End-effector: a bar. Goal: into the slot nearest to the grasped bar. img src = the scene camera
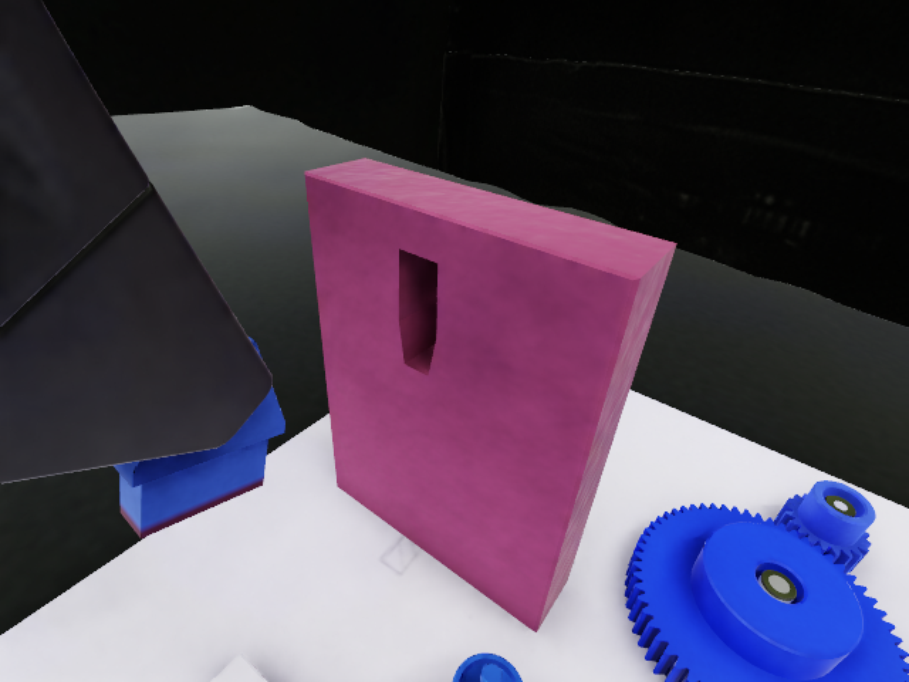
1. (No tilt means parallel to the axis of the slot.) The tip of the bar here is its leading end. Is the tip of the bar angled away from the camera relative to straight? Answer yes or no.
yes
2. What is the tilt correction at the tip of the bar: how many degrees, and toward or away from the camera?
9° toward the camera
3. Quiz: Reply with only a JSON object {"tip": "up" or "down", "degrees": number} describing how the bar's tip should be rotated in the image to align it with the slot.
{"tip": "up", "degrees": 13}
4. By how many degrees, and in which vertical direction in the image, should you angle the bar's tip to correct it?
13° up
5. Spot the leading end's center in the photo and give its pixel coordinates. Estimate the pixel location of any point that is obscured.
[269, 403]
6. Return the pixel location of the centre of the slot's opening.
[417, 317]
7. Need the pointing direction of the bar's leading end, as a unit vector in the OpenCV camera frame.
[0.59, -0.16, 0.79]
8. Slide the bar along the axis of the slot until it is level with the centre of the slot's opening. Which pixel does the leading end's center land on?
[416, 317]
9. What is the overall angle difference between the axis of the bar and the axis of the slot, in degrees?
16
